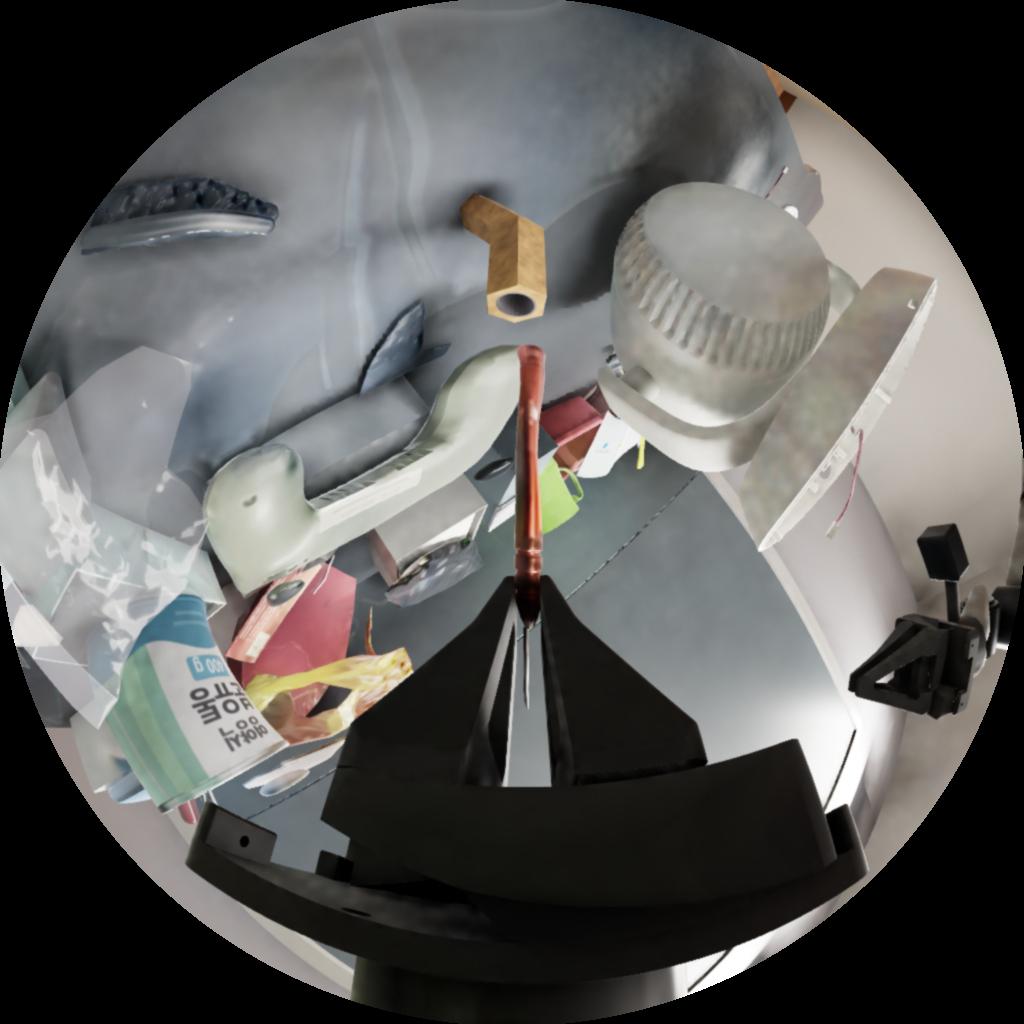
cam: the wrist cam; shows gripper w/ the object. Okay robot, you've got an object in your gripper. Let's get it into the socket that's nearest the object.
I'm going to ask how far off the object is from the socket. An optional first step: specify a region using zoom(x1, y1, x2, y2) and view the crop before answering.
zoom(420, 240, 670, 490)
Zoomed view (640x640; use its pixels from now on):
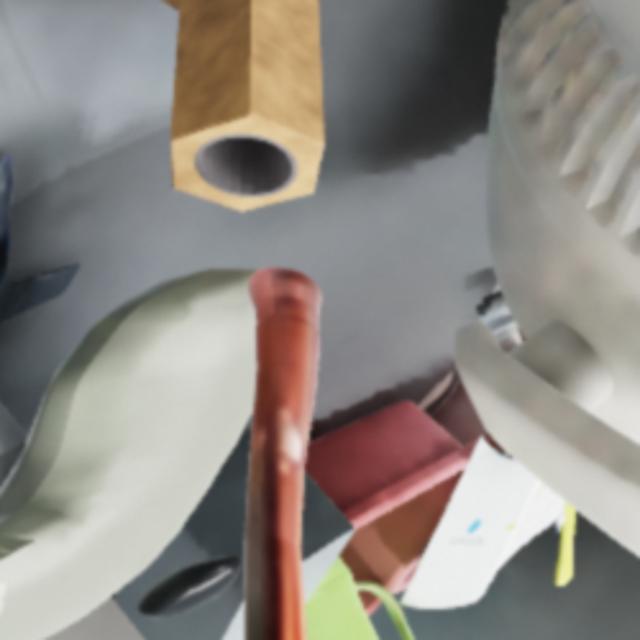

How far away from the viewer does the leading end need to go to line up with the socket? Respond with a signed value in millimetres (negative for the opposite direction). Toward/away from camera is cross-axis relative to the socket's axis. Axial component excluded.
-1.8

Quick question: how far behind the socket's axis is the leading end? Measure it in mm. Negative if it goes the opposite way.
+1.8

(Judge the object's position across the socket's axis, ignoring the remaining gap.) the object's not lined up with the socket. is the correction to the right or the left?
to the left

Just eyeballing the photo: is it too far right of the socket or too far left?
It's too far right.

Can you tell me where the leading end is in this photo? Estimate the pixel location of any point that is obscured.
(283, 281)

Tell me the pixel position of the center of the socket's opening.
(245, 167)

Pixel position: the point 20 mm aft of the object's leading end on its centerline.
(283, 411)

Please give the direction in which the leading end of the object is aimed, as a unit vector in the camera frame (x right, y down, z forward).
[0.02, -1.00, 0.06]

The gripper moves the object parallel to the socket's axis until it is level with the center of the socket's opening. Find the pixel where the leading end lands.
(283, 174)

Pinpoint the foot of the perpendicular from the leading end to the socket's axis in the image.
(243, 274)
